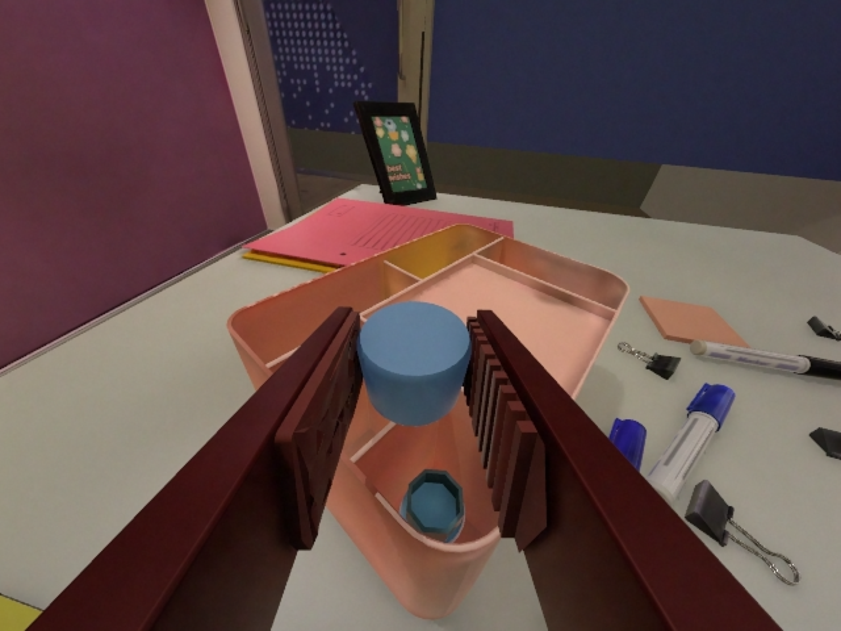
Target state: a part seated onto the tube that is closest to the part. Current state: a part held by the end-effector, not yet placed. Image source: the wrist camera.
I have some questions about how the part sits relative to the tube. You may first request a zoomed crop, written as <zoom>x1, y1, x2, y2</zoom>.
<zoom>230, 230, 590, 590</zoom>
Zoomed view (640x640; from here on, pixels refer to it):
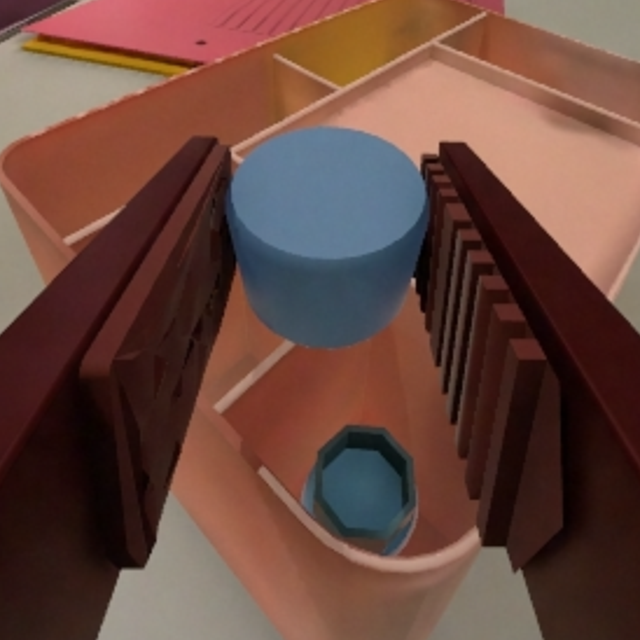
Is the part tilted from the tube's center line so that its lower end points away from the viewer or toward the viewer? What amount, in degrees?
away, 1 deg
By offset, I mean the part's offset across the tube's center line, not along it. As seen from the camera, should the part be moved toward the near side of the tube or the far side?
near
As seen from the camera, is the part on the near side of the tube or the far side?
far
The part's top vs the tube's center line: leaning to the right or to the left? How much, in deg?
left, 1 deg
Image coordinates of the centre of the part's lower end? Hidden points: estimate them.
[326, 280]
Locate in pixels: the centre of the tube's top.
[365, 477]
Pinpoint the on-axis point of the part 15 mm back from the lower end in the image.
[328, 214]
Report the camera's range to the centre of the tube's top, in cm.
11.7 cm
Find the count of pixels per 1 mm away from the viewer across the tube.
5.7
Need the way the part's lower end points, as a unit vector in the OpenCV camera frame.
[-0.03, 0.78, 0.62]
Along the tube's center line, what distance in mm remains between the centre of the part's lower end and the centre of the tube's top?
43.7 mm
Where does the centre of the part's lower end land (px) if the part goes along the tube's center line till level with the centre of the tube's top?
[318, 410]
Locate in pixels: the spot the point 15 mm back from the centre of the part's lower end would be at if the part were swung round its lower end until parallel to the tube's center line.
[330, 213]
